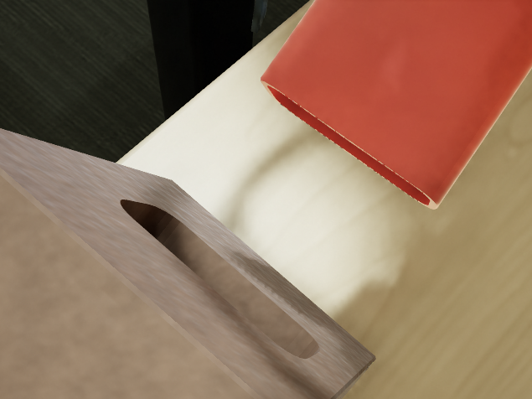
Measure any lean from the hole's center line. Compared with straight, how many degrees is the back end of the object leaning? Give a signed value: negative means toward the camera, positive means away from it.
+6°
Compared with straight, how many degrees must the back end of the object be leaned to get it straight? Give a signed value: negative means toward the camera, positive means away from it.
-6°
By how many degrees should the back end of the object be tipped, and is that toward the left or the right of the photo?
4°, toward the right.
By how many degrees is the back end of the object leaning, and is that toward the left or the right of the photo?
4°, toward the left.
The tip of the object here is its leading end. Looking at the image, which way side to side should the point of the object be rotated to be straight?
Left
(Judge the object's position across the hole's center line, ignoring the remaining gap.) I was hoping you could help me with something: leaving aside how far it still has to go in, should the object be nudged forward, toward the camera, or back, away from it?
forward
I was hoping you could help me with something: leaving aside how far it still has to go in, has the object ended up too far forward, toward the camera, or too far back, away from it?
back
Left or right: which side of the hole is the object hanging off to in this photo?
right
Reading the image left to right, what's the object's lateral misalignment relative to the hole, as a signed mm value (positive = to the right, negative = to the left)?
+3 mm
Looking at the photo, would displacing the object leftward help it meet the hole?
Yes
